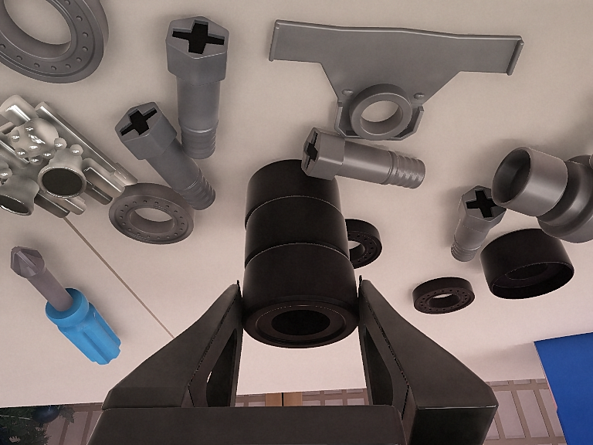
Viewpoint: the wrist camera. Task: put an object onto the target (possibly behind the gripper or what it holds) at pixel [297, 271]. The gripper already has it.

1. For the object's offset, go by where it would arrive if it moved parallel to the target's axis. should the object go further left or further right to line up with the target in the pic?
further left
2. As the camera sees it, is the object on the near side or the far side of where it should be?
the near side
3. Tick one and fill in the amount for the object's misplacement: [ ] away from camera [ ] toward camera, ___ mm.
Toward camera, 3.7 mm
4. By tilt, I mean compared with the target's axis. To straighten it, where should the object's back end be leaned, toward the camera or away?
It should be leaned away from the camera.
